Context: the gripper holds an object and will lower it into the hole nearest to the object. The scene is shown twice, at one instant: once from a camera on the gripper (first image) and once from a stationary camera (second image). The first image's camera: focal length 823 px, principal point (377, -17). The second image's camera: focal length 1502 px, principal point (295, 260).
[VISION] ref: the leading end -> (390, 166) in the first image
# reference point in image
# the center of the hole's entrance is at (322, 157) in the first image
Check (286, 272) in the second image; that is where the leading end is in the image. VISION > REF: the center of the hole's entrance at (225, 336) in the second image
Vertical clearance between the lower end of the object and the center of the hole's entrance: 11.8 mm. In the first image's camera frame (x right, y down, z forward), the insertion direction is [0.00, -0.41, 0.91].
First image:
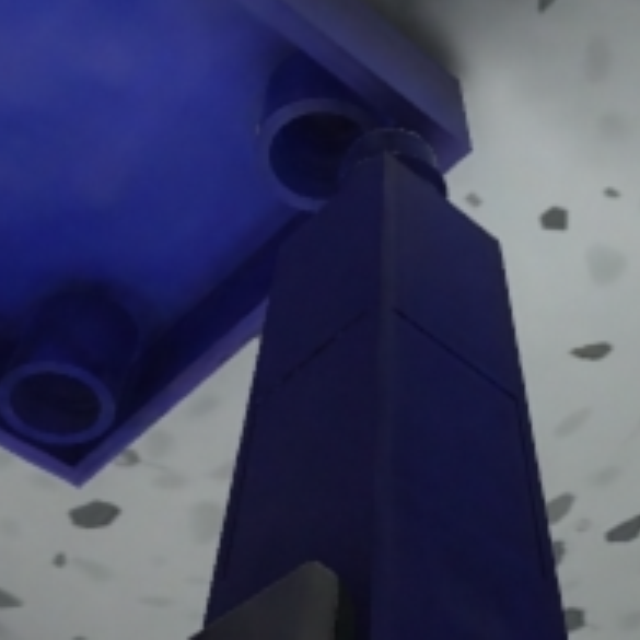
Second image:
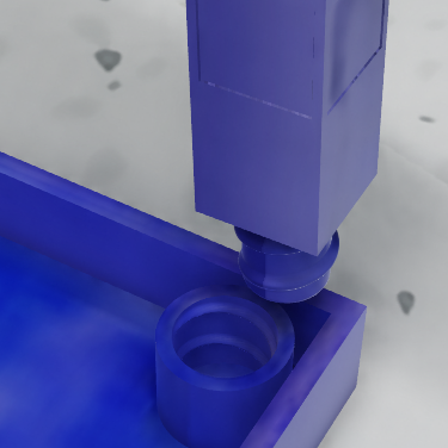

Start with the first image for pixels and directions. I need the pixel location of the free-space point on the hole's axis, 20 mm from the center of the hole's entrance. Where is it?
(316, 213)

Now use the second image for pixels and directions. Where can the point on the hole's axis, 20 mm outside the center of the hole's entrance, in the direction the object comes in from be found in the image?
(226, 279)

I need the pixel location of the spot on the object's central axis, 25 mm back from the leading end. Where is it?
(287, 193)

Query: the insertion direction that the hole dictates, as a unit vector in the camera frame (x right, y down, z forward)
[-0.05, 0.68, 0.73]

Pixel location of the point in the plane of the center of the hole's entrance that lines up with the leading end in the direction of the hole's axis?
(283, 305)

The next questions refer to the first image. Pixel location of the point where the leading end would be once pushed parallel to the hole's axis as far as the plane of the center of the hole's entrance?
(389, 134)

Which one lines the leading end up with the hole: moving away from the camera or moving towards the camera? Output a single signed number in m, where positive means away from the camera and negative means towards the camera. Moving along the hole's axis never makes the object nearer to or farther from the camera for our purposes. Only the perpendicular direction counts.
0.007

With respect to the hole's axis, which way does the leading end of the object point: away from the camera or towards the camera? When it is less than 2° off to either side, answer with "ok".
Away

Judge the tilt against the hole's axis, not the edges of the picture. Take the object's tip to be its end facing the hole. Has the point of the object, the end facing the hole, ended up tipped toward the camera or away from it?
Away from it

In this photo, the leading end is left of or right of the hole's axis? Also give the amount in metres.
0.016 m right

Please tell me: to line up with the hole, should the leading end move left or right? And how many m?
0.016 m left

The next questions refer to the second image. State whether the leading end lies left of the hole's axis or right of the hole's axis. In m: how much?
0.013 m right

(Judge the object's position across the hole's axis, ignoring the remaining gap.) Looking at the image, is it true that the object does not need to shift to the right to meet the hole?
Yes
